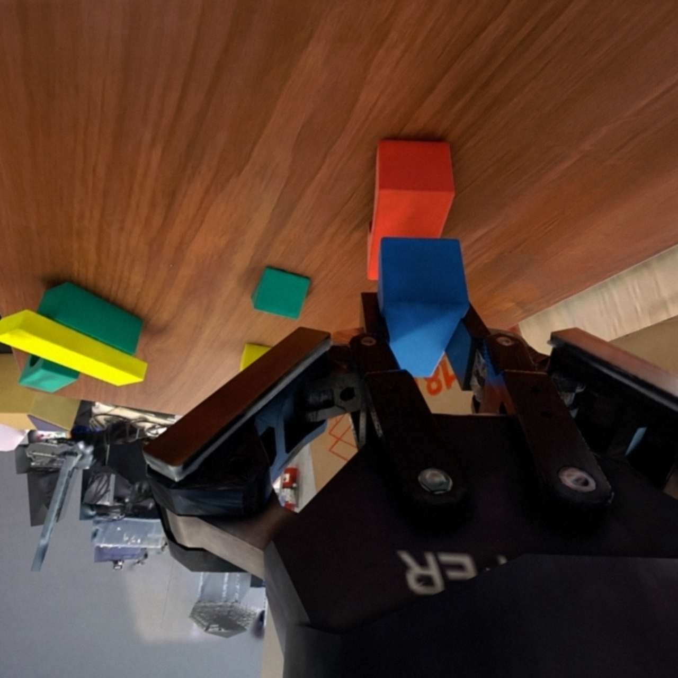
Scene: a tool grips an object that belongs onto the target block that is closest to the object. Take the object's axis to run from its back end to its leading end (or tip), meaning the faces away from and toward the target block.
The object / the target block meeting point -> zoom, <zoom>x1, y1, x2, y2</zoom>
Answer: <zoom>260, 140, 540, 420</zoom>
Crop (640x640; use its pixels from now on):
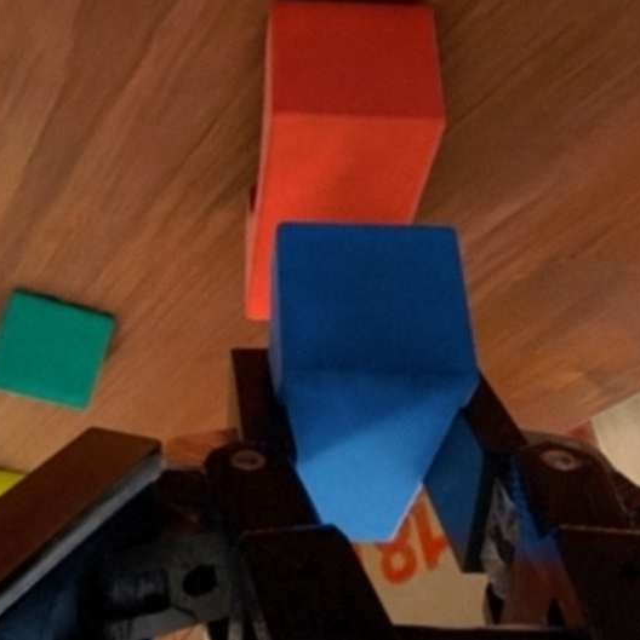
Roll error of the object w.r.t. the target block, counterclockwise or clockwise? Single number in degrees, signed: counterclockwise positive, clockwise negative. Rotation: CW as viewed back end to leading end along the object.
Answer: 0
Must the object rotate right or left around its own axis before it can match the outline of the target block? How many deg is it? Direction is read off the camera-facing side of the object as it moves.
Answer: 0°
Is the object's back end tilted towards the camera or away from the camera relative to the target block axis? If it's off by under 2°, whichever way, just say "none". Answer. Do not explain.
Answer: none
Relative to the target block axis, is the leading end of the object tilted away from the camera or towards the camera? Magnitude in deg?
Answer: 1° away
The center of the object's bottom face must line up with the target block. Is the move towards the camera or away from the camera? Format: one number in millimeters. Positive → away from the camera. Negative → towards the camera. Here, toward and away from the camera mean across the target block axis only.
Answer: 0
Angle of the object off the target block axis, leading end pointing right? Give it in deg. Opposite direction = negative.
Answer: -1
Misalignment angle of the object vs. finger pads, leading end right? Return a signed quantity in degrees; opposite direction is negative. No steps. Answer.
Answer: 1
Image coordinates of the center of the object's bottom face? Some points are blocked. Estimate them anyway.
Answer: [335, 331]
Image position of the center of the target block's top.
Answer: [332, 236]
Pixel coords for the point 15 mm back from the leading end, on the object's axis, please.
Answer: [340, 401]
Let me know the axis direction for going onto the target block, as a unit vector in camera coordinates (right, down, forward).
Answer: [0.04, -0.89, 0.45]
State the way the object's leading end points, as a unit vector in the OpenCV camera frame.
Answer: [0.01, -0.88, 0.47]
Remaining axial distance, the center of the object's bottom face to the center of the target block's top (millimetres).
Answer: 22 mm
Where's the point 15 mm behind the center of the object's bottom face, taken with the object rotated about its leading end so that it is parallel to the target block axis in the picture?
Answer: [338, 402]
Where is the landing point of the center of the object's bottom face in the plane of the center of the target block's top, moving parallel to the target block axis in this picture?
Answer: [331, 235]
